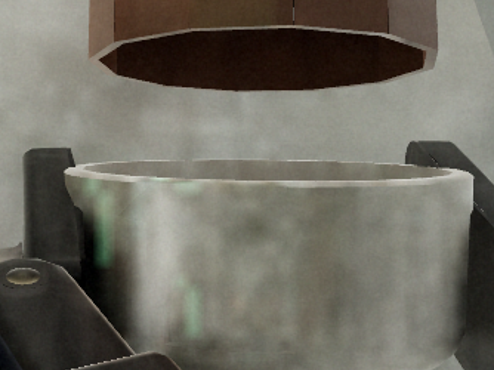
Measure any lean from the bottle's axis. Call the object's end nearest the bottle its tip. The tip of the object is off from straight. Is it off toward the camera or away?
toward
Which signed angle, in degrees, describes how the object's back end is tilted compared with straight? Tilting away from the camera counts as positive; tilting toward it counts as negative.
+9°
